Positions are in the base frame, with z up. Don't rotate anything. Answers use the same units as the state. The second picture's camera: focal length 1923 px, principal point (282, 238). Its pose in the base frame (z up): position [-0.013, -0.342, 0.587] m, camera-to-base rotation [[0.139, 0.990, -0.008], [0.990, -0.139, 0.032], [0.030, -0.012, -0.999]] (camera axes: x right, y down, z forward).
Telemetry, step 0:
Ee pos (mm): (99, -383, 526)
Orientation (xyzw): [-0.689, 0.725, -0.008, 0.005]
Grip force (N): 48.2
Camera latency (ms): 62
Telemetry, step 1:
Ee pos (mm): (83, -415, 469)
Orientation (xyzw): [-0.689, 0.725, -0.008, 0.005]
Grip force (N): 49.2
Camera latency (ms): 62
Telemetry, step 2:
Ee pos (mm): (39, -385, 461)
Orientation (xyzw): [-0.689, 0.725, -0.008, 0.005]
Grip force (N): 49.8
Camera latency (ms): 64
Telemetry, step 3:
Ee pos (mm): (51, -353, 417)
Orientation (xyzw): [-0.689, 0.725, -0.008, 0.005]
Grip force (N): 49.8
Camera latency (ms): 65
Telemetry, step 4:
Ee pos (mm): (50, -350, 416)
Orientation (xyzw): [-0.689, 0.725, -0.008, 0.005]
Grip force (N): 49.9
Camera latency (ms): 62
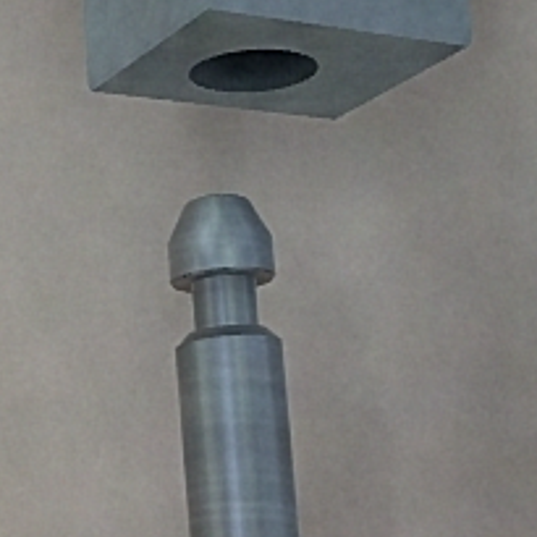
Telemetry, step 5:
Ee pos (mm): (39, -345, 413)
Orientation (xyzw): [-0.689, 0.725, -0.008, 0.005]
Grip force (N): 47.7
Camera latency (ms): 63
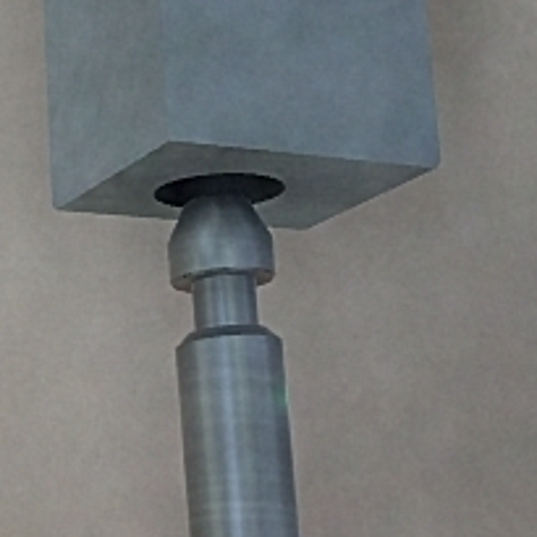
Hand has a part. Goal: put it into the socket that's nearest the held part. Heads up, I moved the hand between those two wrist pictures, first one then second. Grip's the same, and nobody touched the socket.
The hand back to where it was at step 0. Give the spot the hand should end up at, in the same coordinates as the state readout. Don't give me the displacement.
(99, -383, 526)

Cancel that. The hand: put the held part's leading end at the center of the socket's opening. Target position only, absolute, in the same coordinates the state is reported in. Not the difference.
(38, -345, 410)

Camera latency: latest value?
63 ms
